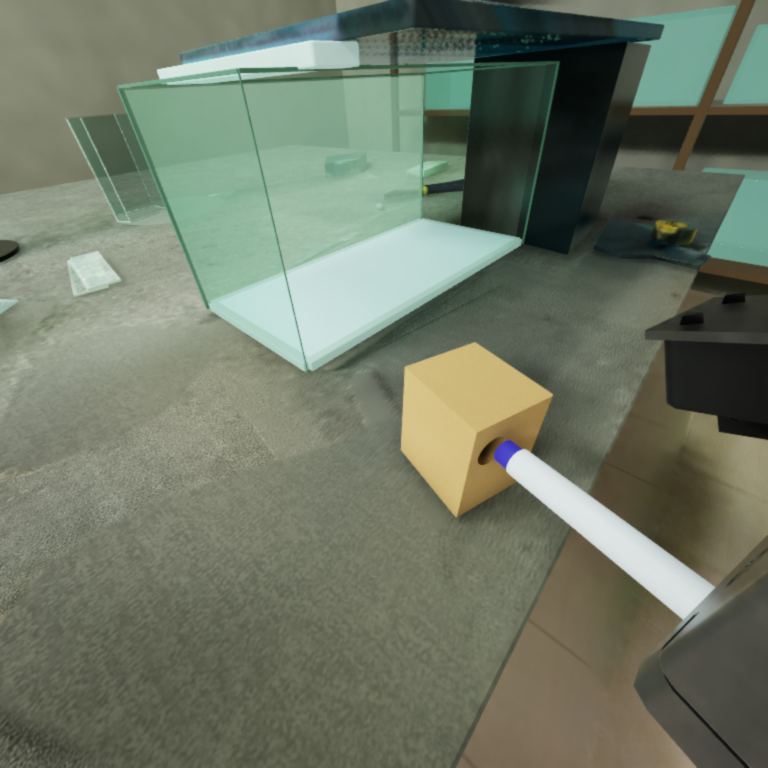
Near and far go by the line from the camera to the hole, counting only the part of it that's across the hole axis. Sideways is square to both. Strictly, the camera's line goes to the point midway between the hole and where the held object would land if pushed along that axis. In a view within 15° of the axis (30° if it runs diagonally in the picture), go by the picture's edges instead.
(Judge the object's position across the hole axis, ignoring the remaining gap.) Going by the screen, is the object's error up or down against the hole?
The error is up on the screen.
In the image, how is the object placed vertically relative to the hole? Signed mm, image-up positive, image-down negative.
+3.5 mm
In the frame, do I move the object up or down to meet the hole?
down
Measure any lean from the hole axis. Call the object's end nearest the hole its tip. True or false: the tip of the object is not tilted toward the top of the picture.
True
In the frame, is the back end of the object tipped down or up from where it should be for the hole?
up
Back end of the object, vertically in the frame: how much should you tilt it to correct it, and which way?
4°, down
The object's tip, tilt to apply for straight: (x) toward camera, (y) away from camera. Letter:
x
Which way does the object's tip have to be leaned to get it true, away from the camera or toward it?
Toward
